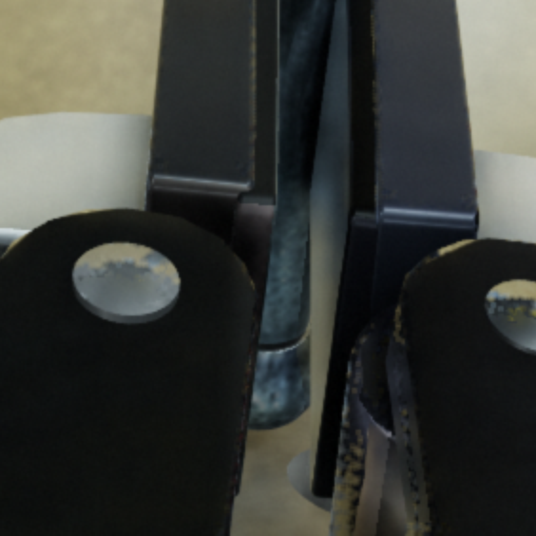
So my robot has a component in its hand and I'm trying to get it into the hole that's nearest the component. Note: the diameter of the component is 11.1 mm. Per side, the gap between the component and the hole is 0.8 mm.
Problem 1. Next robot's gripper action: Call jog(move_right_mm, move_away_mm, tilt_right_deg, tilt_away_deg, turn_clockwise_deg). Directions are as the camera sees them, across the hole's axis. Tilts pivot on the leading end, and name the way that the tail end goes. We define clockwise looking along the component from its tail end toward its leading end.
jog(10.0, -4.8, 1, 16, 0)
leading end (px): [252, 397]
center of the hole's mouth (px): [368, 483]
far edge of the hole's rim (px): [371, 447]
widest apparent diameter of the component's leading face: 124 px
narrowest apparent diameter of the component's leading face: 81 px
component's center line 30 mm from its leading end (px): [295, 66]
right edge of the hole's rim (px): [450, 498]
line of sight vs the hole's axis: 64 deg
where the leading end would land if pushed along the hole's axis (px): [246, 433]
